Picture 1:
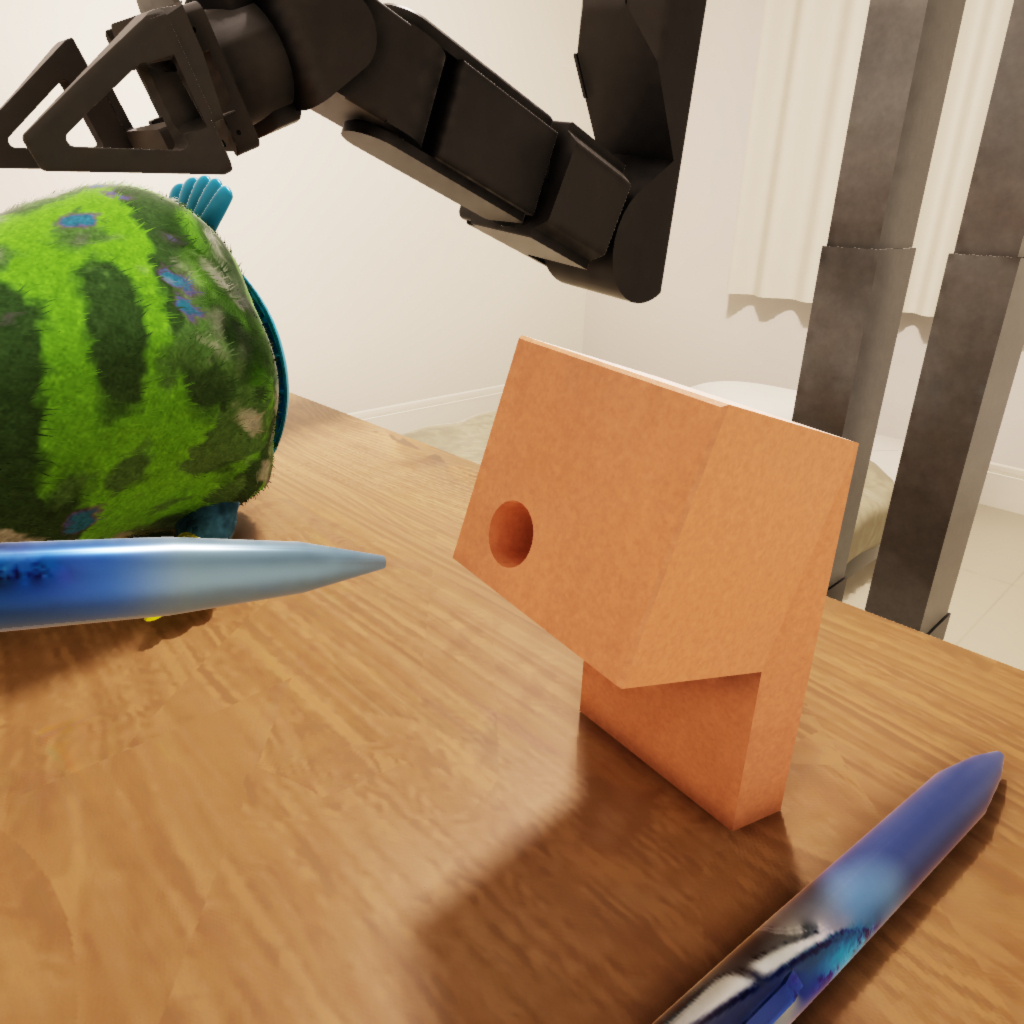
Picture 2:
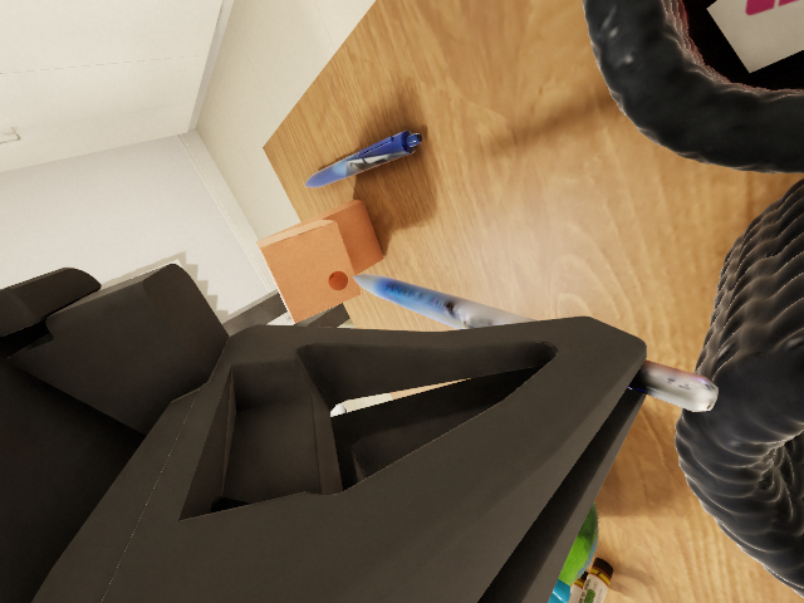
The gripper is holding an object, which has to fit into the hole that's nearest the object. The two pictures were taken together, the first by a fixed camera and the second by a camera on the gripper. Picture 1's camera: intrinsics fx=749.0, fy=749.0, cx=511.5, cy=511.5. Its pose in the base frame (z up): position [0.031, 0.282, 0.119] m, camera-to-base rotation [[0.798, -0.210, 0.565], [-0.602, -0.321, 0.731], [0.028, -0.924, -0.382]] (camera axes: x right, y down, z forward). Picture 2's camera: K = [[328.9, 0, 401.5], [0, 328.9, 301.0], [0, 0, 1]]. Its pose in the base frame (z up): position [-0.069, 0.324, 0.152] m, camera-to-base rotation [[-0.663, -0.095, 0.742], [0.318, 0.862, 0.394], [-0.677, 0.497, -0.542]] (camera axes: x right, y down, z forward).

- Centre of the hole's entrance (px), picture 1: [510, 534]
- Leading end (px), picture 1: [382, 562]
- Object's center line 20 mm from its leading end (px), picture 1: [249, 570]
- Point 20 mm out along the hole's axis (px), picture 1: [417, 527]
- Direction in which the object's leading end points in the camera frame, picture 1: [0.78, -0.02, 0.63]
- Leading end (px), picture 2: [354, 277]
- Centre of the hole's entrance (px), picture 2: [338, 280]
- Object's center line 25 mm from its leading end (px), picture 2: [375, 284]
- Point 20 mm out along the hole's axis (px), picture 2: [347, 287]
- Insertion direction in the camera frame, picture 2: [-0.43, -0.24, 0.87]
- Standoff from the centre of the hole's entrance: 29 mm
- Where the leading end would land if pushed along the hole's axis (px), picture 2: [339, 268]
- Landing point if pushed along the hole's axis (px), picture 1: [526, 567]

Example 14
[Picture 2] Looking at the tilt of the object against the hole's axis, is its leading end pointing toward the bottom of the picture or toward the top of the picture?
Down

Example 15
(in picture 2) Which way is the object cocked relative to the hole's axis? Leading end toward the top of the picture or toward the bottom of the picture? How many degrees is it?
1.7 deg down

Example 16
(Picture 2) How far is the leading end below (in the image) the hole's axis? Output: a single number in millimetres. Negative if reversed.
-7

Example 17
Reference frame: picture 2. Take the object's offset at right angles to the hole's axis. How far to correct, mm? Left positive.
1 mm

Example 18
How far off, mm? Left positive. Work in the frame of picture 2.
-1 mm

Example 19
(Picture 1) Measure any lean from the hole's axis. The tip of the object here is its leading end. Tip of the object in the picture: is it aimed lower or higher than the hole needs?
higher
